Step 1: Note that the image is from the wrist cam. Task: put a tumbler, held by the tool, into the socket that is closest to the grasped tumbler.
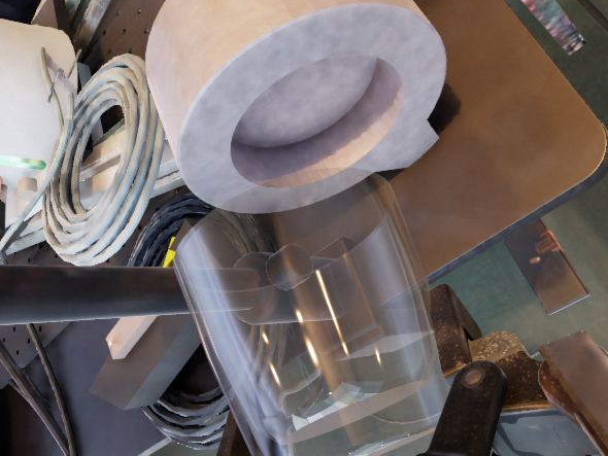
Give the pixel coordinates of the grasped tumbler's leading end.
[289, 238]
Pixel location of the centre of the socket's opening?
[320, 129]
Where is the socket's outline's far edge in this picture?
[337, 172]
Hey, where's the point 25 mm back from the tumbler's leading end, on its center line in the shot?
[314, 305]
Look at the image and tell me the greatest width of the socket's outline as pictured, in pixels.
189
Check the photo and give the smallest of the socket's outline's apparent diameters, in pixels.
110
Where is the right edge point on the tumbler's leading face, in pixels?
[393, 192]
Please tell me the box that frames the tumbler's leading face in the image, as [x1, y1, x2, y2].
[172, 167, 393, 293]
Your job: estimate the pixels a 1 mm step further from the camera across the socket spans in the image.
1.4
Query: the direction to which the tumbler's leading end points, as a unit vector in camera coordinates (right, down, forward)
[-0.36, -0.82, 0.45]
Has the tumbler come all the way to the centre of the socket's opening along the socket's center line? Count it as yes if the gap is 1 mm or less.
no
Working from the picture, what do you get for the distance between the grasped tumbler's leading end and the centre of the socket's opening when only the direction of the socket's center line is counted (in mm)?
50
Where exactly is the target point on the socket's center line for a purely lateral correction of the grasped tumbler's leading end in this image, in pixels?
[373, 225]
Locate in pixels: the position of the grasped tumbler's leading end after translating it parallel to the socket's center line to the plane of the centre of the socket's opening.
[240, 131]
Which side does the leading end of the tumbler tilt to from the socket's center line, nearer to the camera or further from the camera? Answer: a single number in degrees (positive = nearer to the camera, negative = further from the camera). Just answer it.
0
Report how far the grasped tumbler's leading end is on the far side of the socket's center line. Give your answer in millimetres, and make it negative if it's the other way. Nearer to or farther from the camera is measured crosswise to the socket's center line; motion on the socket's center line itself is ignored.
-22
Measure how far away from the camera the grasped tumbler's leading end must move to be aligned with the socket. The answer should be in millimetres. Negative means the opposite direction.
22
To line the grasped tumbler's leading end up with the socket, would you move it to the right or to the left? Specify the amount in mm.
29 mm right
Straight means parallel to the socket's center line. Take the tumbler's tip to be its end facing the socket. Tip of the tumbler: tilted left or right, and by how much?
Right by 3°
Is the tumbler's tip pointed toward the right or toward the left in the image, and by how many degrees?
Toward the right, 3°
